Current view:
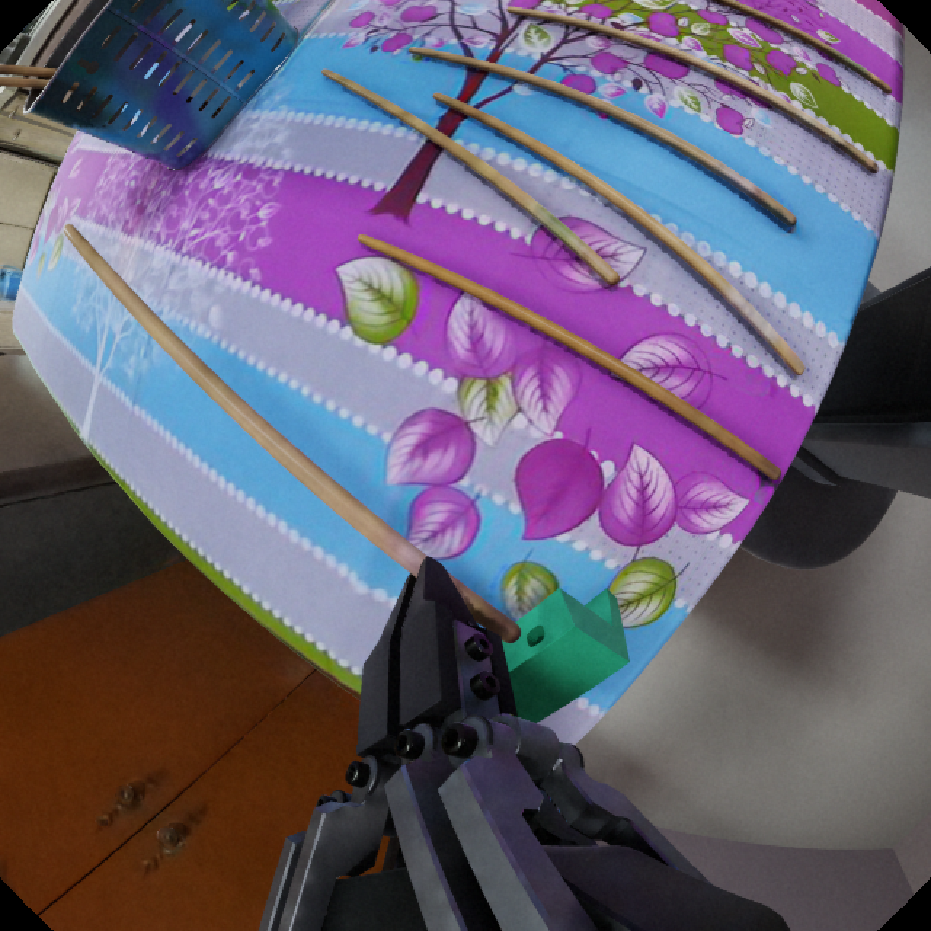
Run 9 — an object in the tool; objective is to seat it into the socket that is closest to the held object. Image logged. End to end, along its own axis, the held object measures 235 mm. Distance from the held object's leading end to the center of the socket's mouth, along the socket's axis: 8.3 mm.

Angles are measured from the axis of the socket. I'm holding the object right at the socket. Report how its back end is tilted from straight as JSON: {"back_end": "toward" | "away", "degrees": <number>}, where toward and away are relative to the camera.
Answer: {"back_end": "away", "degrees": 11}
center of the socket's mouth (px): (535, 636)
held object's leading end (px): (517, 637)
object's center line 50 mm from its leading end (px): (394, 544)
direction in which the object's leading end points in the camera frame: [0.75, 0.64, 0.13]
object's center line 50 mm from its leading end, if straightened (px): (393, 559)
